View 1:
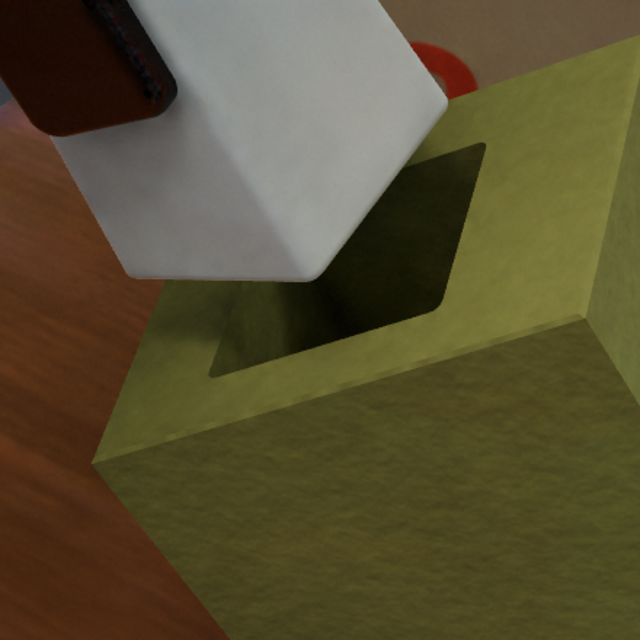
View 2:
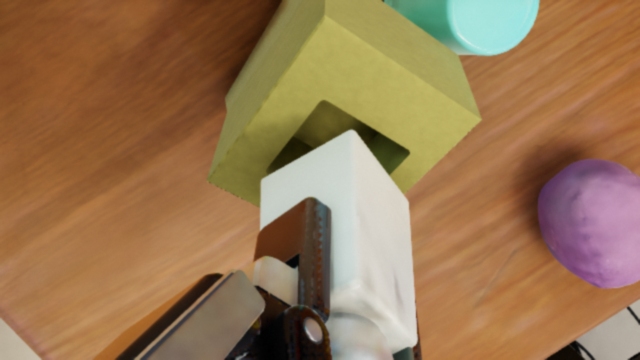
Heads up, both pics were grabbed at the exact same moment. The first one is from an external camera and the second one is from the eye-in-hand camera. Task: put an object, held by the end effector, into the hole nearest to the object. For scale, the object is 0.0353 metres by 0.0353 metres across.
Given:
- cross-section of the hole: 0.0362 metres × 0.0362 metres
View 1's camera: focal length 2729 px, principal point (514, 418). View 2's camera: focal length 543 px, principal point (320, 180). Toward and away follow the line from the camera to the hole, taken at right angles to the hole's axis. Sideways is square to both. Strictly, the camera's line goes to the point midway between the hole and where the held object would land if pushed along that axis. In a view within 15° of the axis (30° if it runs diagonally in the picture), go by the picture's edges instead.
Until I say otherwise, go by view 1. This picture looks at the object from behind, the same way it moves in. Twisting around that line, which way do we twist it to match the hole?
Counterclockwise.

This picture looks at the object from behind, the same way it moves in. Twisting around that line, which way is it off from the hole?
Clockwise.

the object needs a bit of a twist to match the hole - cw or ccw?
ccw

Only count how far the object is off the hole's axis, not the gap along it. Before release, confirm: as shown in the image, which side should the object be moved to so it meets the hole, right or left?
Right

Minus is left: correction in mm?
1.6 mm

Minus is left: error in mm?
-1.6 mm

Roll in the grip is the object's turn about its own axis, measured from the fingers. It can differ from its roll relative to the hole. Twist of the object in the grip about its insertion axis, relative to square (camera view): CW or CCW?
CW

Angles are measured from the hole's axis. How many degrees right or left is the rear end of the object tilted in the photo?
2° right.

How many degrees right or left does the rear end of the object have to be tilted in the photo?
2° left.
